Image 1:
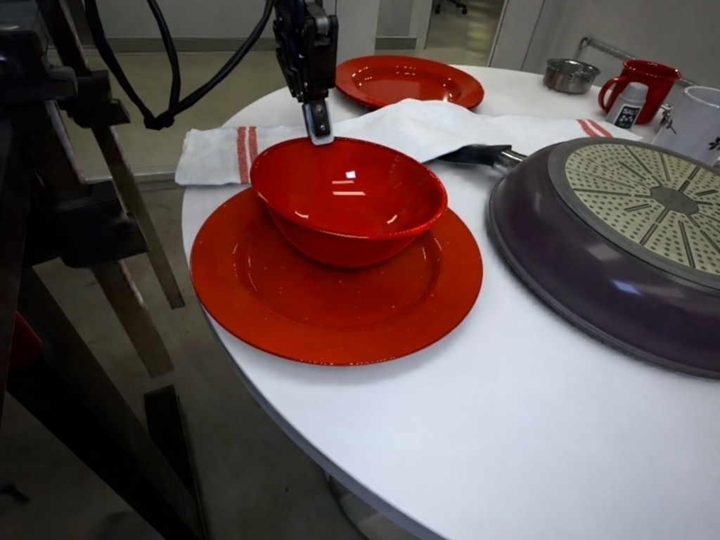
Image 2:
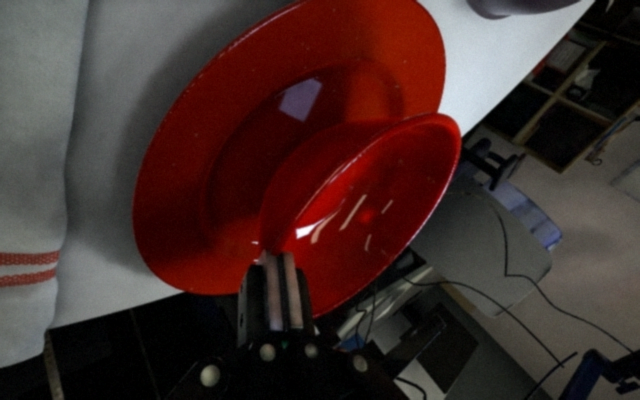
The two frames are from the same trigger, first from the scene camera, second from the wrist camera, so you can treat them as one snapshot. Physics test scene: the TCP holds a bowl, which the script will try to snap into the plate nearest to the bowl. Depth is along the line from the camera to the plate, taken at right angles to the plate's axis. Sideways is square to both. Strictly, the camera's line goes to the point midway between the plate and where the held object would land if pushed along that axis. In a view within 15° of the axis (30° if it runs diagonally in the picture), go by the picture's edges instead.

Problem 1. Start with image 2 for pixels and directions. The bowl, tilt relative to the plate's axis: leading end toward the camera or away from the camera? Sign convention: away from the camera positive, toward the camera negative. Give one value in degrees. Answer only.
4

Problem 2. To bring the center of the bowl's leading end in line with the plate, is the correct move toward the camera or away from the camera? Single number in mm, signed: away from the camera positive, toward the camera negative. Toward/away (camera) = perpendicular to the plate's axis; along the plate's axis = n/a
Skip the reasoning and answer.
9.9

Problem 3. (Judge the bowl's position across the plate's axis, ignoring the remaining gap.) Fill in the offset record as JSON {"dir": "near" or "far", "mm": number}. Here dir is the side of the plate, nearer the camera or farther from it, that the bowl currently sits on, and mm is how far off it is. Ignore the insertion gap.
{"dir": "near", "mm": 9.9}
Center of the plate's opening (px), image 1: [339, 243]
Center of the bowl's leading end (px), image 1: [342, 232]
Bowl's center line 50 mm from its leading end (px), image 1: [350, 184]
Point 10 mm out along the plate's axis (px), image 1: [339, 234]
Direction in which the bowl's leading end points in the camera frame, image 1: [-0.16, 0.75, 0.65]
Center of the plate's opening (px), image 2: [320, 187]
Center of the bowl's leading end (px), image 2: [320, 186]
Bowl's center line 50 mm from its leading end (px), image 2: [367, 229]
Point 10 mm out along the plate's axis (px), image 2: [328, 195]
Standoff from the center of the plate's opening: 4.9 mm
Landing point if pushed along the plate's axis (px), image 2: [316, 182]
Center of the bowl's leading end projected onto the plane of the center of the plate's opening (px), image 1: [342, 236]
